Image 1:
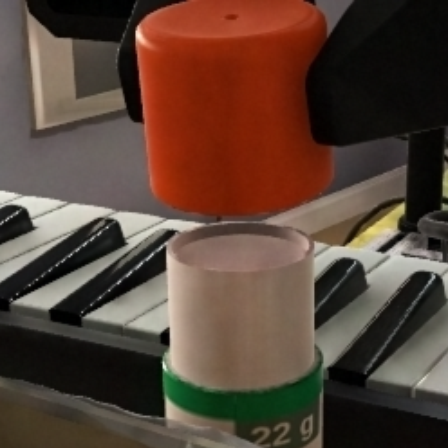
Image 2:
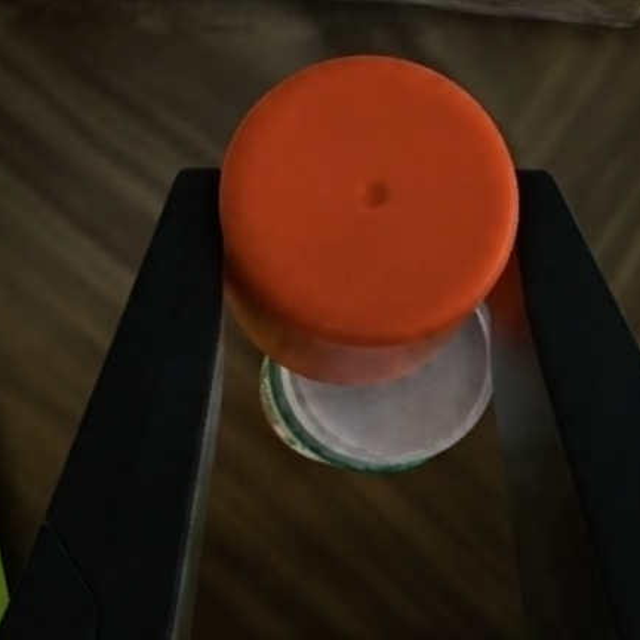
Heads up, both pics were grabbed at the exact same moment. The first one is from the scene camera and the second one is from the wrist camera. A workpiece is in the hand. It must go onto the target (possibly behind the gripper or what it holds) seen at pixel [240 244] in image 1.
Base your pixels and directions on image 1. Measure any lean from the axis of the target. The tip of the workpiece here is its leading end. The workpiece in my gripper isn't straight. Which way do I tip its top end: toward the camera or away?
Away from the camera.
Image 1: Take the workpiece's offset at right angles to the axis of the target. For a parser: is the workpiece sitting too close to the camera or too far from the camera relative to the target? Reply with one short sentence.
It is too close to the camera.
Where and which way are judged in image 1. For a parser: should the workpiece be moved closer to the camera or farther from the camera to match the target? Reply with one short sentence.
It should be moved farther from the camera.
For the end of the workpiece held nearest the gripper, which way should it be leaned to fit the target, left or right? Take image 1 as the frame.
right
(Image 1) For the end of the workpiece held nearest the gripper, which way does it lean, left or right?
left
